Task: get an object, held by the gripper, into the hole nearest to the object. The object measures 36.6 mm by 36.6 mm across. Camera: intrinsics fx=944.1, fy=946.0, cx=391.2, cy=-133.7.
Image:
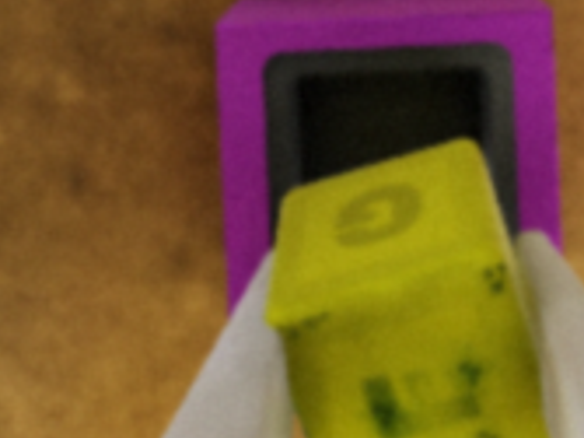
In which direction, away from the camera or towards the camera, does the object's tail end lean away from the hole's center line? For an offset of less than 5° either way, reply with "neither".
away

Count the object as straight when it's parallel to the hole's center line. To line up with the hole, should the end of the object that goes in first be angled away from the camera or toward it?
away

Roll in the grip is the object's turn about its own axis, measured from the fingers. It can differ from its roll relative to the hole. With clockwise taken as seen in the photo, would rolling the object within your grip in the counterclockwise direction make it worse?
Yes

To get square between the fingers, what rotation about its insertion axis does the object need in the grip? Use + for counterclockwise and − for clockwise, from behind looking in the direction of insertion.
-14°

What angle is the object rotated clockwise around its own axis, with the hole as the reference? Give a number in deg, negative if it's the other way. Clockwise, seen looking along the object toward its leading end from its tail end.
-15

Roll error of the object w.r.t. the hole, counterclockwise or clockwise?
counterclockwise

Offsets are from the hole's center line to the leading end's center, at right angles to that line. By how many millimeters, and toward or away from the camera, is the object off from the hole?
7.1 mm away from the camera.

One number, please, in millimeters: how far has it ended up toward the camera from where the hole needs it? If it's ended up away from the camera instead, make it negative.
-7.1 mm

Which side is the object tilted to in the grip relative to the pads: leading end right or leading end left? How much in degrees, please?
0°

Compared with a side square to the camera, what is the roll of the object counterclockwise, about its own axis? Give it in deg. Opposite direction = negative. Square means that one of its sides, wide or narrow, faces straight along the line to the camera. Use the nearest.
14

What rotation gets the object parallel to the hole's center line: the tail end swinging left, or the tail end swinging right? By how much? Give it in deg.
0°
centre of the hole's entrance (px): [392, 171]
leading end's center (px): [406, 245]
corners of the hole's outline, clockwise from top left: [285, 74], [489, 65], [498, 268], [294, 278]
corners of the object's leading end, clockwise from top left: [281, 188], [473, 131], [527, 301], [343, 355]
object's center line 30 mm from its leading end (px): [414, 363]
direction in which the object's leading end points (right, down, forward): [-0.03, -0.20, 0.98]
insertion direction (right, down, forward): [-0.01, -0.01, 1.00]
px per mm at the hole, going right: 4.9
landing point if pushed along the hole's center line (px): [403, 206]
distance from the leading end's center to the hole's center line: 7.4 mm
